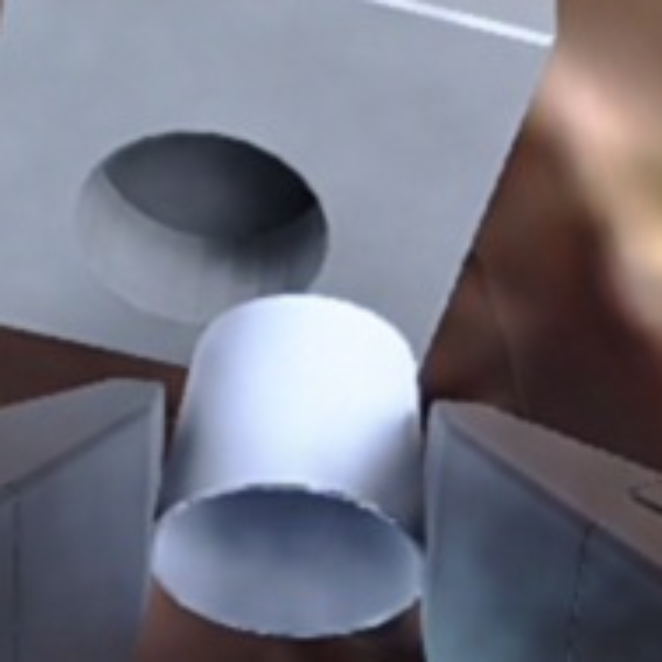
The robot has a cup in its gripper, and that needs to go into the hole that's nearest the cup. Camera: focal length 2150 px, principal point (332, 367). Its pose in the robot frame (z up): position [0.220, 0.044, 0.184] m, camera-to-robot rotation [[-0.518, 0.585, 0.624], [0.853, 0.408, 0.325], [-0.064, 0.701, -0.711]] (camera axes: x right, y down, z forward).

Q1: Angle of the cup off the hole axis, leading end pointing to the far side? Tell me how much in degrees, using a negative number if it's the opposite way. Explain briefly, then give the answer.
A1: Leading end at (305, 362)
10 mm back along its center line: (296, 462)
If it were straight, that would be at (296, 451)
The difference has a component of 11.8 px to the far side
At about 8.66 px/mm, that's 11.8 / 8.66 = 1.4 mm
Its tail end leans asin(1.4 / 10) = 8° that way, so its leading end points to the near side
=> -8
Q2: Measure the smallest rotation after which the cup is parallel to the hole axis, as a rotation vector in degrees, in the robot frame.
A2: [4, -7, 0]
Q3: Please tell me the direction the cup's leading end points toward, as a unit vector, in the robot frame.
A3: [-0.12, -0.07, -0.99]
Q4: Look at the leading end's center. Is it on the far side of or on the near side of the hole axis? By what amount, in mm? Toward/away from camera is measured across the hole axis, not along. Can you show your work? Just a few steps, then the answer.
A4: Leading end at (305, 362), hole at (201, 232)
Gap along the axis ≈ 13.3 mm
Pushed straight in, it lands at (316, 254)
Its miss has a component of 6.2 px to the far side
Scale that way ≈ 8.72 px/mm
Offset = 6.2 / 8.72 = 0.7 mm
=> Far side, 0.7 mm
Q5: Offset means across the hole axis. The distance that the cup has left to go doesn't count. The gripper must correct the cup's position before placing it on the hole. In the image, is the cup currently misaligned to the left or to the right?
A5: To the right
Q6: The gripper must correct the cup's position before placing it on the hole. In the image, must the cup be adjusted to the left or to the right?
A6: To the left
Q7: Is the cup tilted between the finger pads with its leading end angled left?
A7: No
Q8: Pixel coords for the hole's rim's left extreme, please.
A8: (73, 214)
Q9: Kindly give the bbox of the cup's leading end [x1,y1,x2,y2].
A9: [194, 290, 416, 428]
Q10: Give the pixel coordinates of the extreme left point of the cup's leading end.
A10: (194, 348)
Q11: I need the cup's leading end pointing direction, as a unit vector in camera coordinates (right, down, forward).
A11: [0.06, -0.79, 0.61]
